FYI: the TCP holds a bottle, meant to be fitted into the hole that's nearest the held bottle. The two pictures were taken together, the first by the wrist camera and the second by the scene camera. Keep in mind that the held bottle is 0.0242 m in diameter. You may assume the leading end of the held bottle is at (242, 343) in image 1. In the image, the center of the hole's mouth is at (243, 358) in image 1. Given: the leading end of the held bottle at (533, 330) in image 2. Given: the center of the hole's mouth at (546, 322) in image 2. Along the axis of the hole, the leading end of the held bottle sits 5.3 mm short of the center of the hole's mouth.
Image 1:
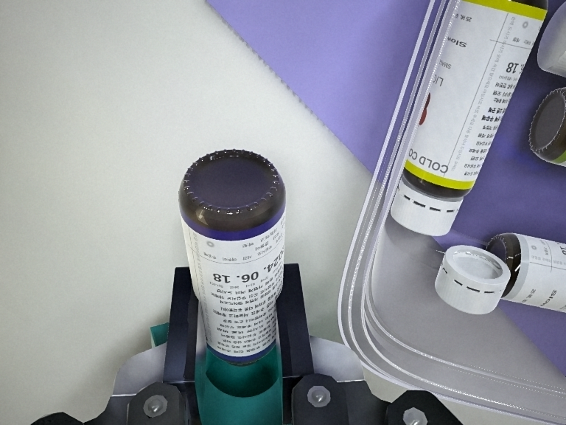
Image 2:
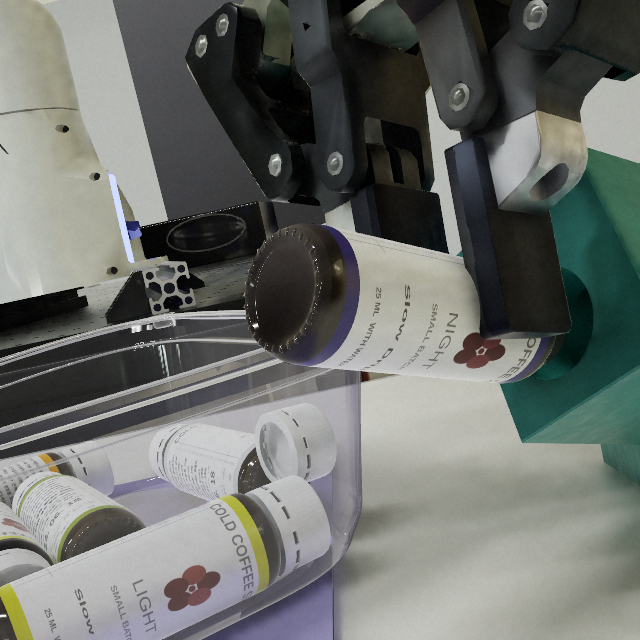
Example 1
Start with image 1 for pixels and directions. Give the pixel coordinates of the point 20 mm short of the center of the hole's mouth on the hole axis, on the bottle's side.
(248, 325)
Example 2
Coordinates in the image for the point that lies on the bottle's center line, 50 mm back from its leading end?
(235, 238)
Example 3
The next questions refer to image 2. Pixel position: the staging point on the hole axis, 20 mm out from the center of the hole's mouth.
(481, 314)
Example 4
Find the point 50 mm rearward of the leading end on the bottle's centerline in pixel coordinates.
(367, 304)
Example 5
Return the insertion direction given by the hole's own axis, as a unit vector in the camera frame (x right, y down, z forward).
[0.83, 0.09, 0.55]
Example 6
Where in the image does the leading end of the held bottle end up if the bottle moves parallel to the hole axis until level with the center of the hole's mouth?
(550, 332)
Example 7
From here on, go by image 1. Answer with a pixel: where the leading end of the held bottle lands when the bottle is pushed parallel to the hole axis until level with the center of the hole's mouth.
(240, 351)
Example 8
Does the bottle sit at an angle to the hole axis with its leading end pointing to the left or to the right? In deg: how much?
Right, 6.7°
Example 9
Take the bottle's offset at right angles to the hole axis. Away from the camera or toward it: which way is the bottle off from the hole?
away
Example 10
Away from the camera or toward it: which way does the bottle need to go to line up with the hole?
toward
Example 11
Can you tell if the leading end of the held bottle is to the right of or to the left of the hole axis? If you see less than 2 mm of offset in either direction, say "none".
none
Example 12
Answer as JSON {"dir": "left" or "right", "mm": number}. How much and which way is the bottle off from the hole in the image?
{"dir": "left", "mm": 1.1}
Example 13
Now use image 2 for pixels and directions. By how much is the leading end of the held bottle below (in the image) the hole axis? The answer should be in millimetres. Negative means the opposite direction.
2.2
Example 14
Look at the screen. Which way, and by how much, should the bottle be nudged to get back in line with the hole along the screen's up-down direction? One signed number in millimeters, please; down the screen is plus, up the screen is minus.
-2.2 mm
